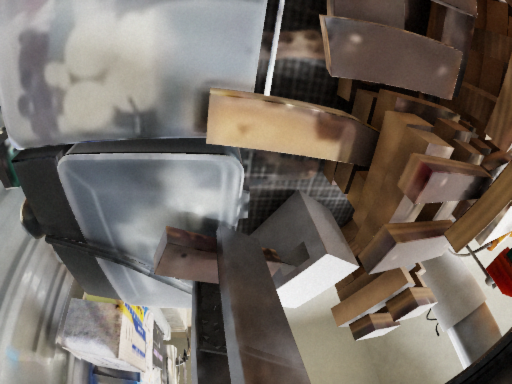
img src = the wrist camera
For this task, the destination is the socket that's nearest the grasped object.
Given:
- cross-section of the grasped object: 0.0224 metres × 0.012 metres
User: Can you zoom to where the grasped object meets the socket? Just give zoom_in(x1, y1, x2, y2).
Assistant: zoom_in(100, 124, 360, 384)
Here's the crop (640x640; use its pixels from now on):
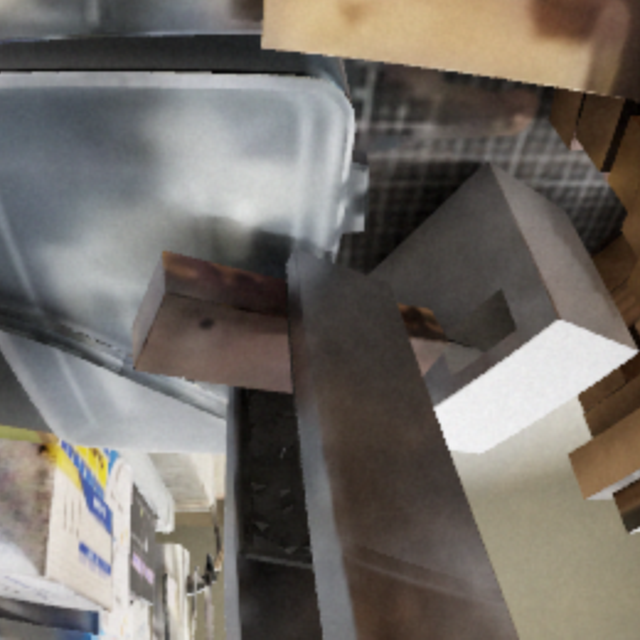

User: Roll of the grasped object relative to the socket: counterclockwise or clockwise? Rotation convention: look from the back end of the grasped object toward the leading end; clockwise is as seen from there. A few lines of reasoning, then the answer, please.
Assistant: Across its leading end, its midline runs from (392, 384) to (441, 325)
Matched to the socket, that would run from (390, 378) to (444, 332)
So it's rolled about 11° counterclockwise
So: Counterclockwise

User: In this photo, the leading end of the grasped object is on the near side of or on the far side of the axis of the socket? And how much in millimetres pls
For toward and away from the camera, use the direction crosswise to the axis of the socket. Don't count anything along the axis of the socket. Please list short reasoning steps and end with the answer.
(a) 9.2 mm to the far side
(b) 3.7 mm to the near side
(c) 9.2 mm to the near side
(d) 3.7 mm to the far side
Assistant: Leading end at (416, 356), socket at (476, 333)
Gap along the axis ≈ 13.7 mm
Pushed straight in, it lands at (454, 367)
Its miss has a component of 9.8 px to the far side
Scale that way ≈ 2.66 px/mm
Offset = 9.8 / 2.66 = 3.7 mm
So: d

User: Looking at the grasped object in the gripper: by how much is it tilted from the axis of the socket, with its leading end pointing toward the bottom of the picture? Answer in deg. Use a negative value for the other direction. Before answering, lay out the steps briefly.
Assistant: Leading end at (416, 356)
50 mm back along its center line: (226, 327)
If it were straight, that would be at (234, 295)
The difference has a component of 32.5 px toward the bottom of the picture
At about 4.85 px/mm, that's 32.5 / 4.85 = 6.7 mm
Its back end leans asin(6.7 / 50) = 8° that way, so its leading end points toward the top of the picture
So: -8
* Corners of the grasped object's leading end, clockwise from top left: (431, 308), (451, 343), (401, 402), (384, 367)
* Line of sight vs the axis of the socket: 45°
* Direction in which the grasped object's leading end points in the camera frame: [0.79, 0.29, 0.54]
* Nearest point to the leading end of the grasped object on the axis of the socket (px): (438, 320)
